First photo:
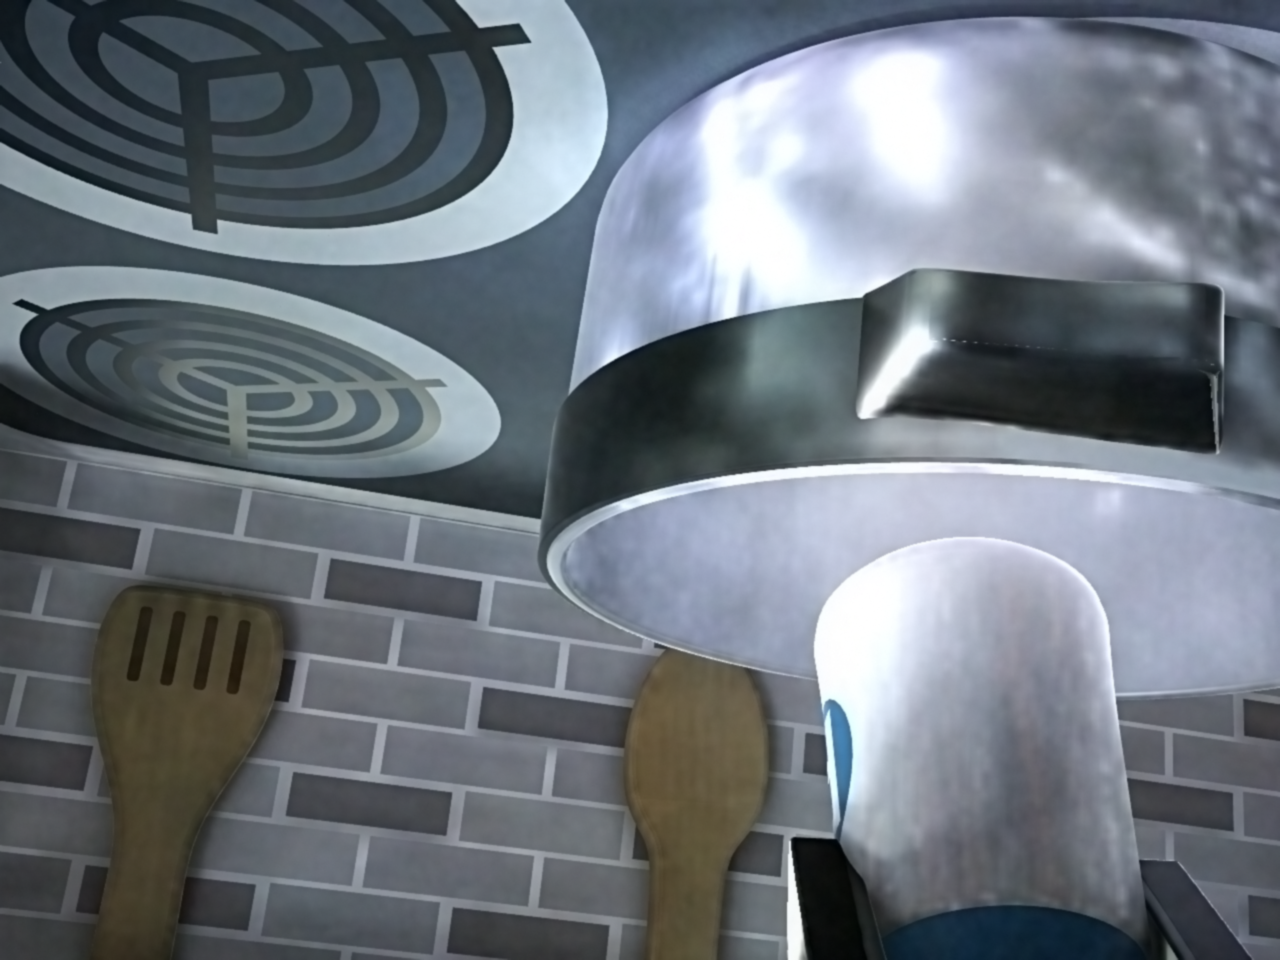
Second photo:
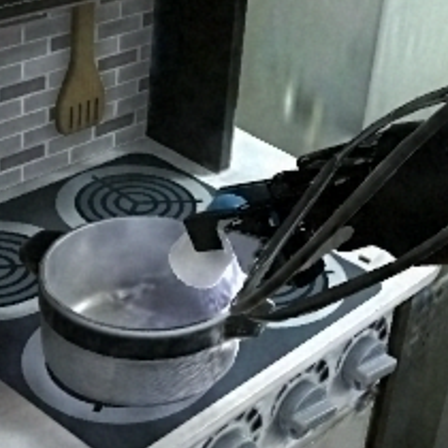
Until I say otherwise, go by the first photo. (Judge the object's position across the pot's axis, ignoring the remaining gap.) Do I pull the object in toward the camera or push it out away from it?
Push it out away from the camera, 28 mm.
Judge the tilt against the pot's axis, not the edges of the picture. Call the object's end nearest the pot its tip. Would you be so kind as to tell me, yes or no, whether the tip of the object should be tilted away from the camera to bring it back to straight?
No
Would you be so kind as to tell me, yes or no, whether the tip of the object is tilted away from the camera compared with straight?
Yes
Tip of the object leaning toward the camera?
No
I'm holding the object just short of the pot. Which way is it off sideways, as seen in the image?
Left.
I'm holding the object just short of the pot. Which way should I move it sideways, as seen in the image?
Right.
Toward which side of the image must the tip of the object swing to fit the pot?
Right
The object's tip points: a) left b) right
a
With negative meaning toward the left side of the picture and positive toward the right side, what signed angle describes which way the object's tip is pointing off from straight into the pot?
-7°
